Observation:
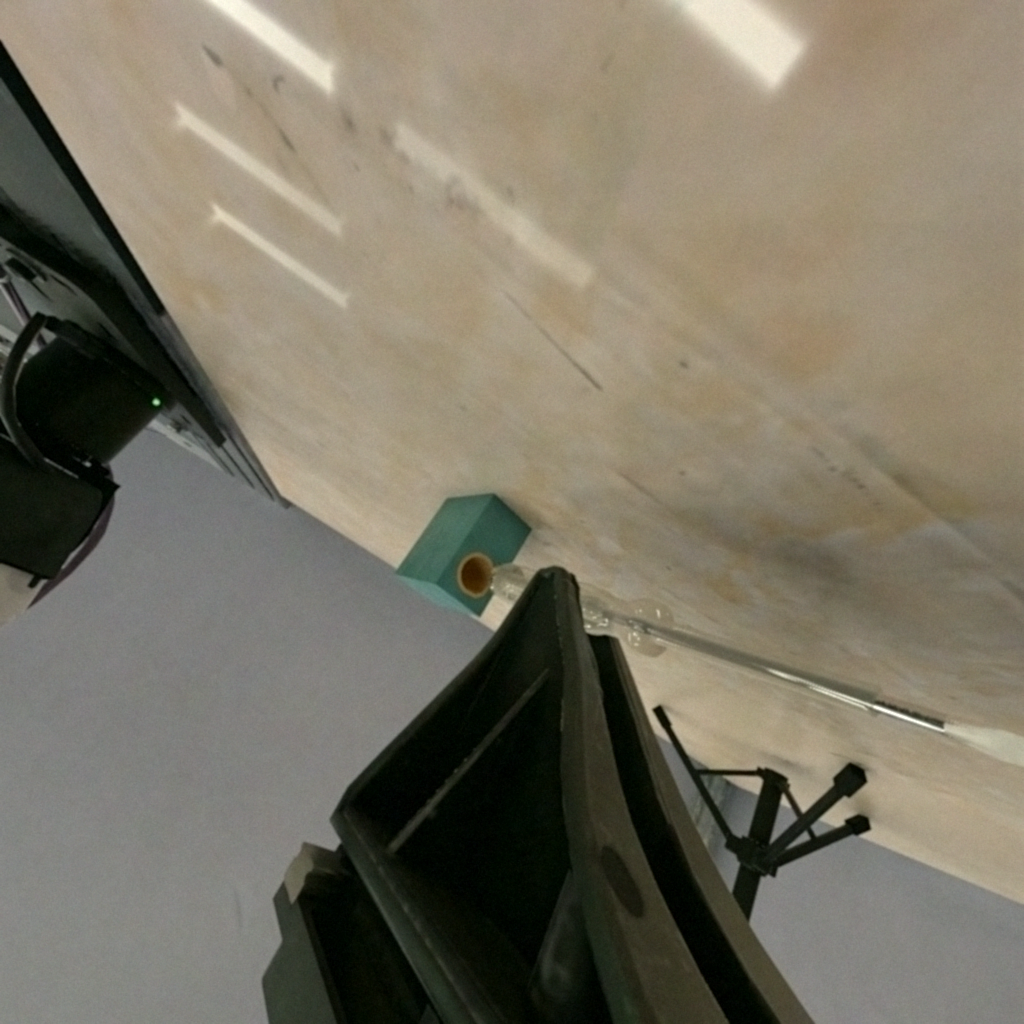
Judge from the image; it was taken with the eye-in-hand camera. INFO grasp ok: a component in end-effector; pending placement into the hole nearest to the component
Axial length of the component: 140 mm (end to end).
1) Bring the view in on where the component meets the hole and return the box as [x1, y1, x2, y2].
[390, 510, 550, 670]
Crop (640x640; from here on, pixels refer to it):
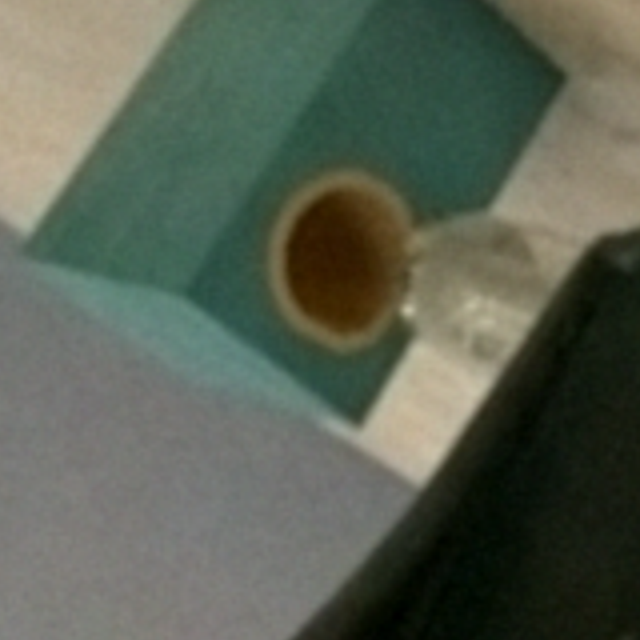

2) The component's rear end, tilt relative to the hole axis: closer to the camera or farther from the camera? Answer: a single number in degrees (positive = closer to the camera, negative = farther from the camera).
+3

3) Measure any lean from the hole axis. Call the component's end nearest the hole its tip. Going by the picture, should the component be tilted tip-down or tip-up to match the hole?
tip-down

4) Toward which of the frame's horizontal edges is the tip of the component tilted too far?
Toward the top edge

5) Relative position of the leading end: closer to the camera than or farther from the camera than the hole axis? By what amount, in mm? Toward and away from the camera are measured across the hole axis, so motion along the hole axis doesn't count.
closer, 6.4 mm

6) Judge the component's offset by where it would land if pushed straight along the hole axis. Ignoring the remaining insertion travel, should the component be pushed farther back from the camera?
Yes.

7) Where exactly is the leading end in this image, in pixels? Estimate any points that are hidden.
(445, 278)

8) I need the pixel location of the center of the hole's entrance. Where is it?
(345, 261)

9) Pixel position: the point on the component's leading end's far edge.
(499, 288)

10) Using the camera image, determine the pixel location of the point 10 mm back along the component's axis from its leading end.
(500, 296)

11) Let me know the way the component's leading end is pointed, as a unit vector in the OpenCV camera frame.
[-0.53, -0.04, 0.85]

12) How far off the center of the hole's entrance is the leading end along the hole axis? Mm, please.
28.9 mm

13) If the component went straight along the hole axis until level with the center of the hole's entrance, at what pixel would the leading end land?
(296, 252)

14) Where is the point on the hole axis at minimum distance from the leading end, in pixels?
(498, 288)
